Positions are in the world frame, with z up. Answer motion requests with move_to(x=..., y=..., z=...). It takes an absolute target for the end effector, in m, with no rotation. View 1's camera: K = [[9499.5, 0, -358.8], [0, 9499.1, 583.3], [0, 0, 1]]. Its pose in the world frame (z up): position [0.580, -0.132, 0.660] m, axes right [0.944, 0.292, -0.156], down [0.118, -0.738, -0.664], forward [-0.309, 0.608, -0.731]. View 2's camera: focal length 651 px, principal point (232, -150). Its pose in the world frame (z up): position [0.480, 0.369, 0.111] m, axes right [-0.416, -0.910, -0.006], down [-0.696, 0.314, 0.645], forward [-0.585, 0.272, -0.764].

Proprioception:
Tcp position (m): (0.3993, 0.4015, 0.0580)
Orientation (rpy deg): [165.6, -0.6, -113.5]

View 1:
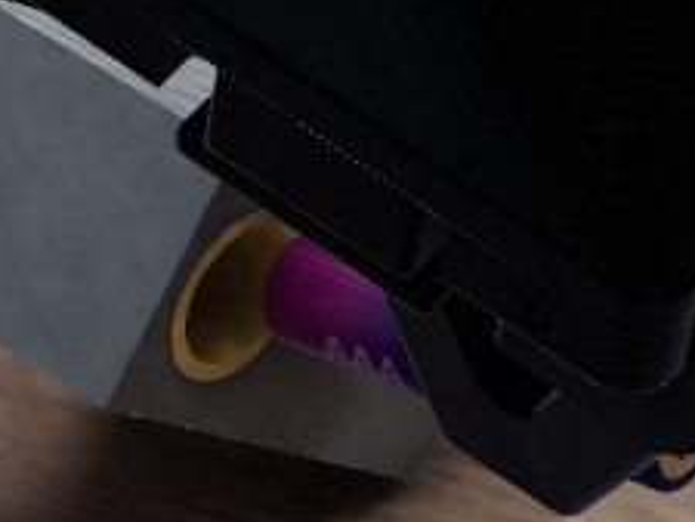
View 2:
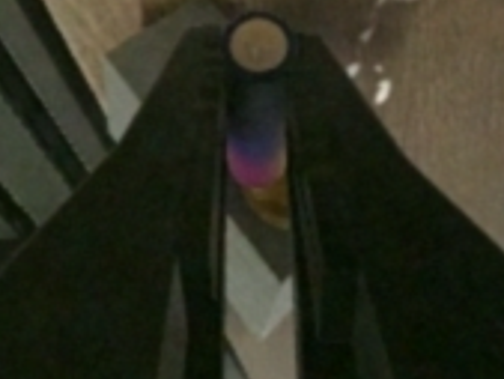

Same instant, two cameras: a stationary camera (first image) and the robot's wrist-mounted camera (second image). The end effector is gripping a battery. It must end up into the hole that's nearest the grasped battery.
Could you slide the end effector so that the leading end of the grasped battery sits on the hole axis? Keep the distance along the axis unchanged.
move_to(x=0.3966, y=0.3967, z=0.0605)
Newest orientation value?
[165.6, -0.6, -113.5]
